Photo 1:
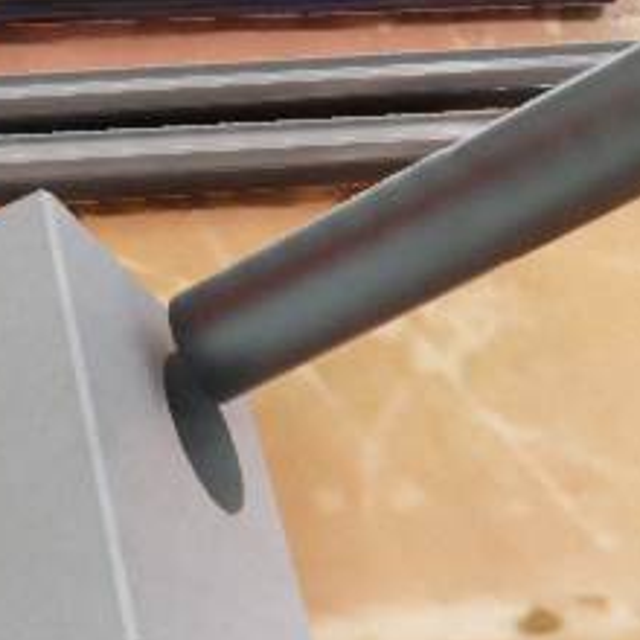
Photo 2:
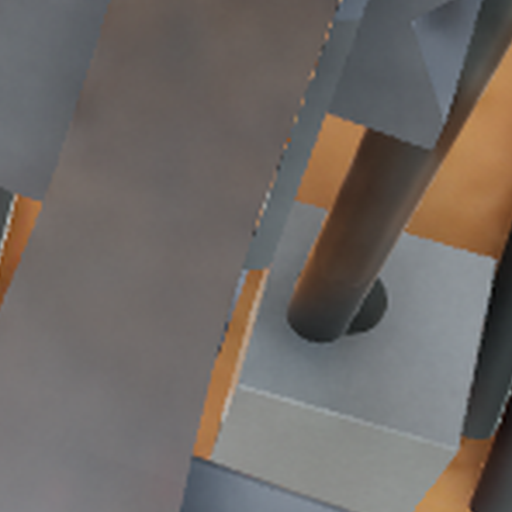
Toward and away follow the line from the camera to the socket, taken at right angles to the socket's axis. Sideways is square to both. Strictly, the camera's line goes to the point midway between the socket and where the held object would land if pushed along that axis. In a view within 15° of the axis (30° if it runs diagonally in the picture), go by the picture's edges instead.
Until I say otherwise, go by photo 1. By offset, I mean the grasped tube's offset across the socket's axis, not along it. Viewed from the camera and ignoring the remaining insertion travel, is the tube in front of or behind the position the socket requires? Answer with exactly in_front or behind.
in_front
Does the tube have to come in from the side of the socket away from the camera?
No
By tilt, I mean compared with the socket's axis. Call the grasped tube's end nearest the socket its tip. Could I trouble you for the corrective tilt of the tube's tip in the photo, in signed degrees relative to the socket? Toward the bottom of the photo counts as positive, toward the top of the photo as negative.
-3°
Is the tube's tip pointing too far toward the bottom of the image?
Yes
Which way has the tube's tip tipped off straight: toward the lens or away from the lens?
Away from the lens, by 6°.
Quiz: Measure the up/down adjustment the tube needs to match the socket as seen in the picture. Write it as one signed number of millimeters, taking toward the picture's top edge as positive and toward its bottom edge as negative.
-7 mm
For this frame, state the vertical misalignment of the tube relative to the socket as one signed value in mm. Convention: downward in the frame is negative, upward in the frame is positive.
+7 mm
